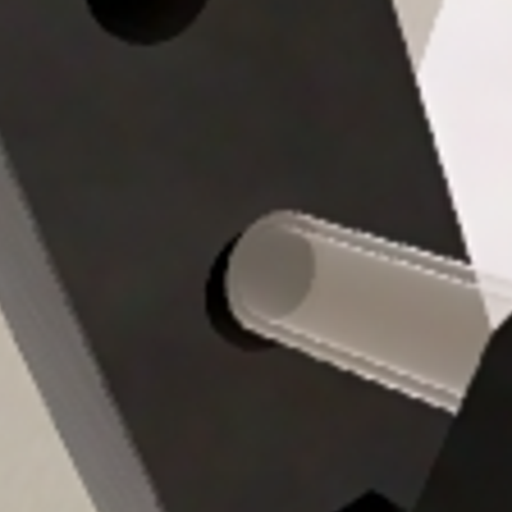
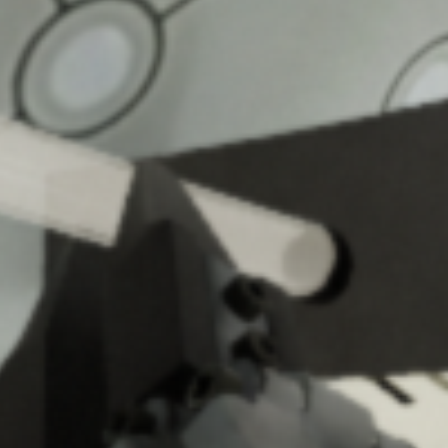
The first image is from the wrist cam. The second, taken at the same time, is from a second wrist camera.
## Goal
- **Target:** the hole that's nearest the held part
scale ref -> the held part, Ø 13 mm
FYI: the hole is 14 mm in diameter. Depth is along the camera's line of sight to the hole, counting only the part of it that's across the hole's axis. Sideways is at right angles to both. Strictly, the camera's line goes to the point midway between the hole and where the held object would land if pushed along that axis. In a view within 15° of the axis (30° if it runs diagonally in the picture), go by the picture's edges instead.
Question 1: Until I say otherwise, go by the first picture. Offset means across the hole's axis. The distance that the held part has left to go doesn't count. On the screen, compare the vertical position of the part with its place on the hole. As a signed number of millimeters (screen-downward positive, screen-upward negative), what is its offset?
-2 mm

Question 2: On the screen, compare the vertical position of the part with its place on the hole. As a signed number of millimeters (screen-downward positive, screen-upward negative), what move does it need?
+2 mm

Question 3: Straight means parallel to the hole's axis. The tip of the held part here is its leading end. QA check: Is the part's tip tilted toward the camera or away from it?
The tip is tilted 5.3° toward the camera.

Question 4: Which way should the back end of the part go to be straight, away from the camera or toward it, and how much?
Toward the camera, 5.3 degrees.

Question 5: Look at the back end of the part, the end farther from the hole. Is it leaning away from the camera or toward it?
Away

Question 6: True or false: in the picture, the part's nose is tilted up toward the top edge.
False

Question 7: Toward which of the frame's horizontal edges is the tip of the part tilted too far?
Toward the bottom edge

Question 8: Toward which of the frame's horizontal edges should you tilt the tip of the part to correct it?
Toward the top edge
